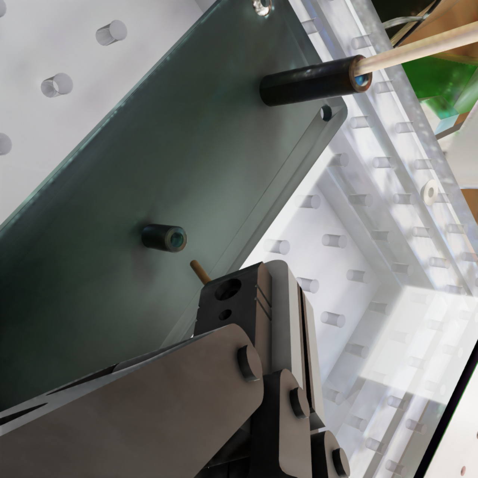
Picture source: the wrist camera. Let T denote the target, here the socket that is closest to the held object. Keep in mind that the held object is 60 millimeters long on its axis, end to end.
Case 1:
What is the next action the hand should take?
Swing the held object's tail end 19° up in the image and 14° away from the camera, pivoting on its leading end. Move the held object 6.1 mm up in the image and 4.4 mm toward the camera. Then slide it straight in.
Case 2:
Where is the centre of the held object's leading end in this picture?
(193, 263)
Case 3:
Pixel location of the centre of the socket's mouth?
(177, 239)
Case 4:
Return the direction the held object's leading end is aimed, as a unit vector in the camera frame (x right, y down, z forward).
[-0.36, -0.35, 0.86]
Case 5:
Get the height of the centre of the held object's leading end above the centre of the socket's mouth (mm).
4.2 mm
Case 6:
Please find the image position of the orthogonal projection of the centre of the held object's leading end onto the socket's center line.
(185, 240)
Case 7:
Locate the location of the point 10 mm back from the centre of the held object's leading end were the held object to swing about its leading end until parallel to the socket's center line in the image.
(214, 267)
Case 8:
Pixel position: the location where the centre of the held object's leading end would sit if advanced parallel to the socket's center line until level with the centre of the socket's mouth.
(185, 261)
